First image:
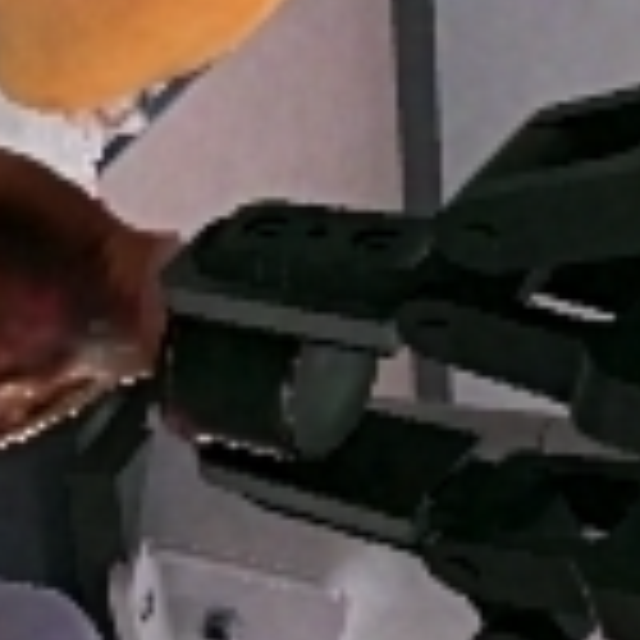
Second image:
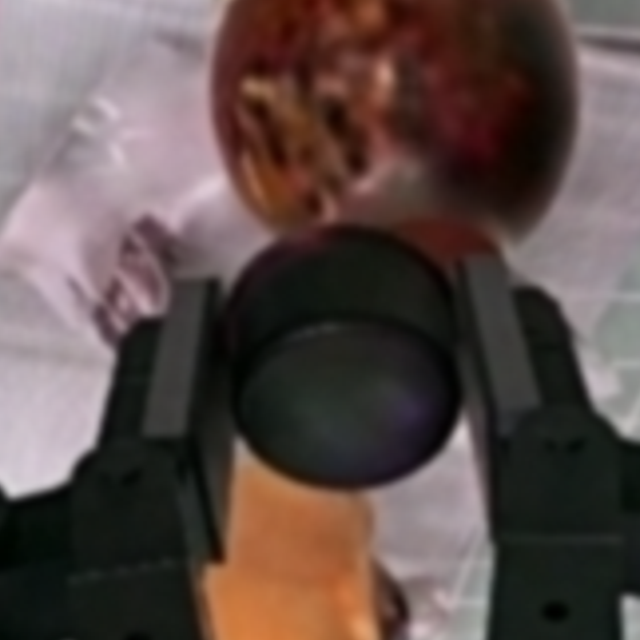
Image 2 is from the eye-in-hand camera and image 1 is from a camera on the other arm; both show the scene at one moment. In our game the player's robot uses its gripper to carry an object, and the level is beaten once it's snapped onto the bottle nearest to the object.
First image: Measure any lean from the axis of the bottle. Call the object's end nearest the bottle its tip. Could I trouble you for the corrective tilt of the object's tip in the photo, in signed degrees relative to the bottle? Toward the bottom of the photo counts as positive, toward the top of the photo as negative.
+7.8°

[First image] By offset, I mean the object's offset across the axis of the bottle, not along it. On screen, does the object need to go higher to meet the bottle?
Yes

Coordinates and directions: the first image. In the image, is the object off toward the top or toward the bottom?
Bottom

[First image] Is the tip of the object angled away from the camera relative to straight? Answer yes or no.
yes

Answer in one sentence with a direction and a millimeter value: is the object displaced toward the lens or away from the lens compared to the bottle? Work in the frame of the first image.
It is displaced 8.5 mm away from the lens.

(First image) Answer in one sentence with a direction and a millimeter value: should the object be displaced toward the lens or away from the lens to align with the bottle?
It should be displaced 8.5 mm toward the lens.

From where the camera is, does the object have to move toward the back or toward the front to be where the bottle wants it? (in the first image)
front
